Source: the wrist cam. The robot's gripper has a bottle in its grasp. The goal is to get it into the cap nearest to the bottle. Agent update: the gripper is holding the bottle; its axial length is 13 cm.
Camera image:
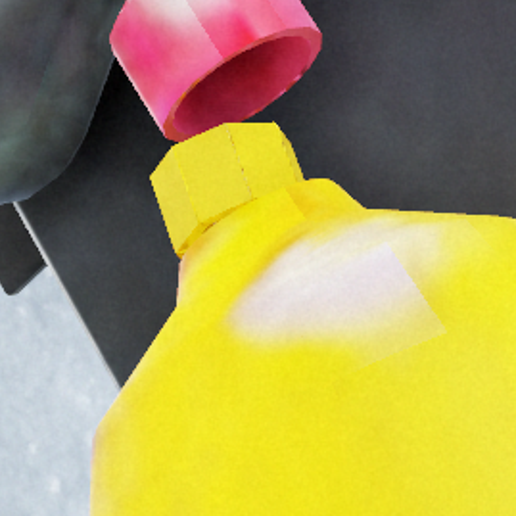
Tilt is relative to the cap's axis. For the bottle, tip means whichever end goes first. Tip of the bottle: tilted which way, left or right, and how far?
10° to the right
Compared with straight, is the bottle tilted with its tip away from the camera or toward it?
It's tilted with its tip away from the camera.
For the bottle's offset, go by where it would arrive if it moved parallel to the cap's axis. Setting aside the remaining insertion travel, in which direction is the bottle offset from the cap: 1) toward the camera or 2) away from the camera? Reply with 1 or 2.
2
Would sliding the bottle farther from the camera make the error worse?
Yes
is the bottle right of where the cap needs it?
no
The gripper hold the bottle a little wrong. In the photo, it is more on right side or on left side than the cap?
Left side
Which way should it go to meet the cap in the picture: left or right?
Right
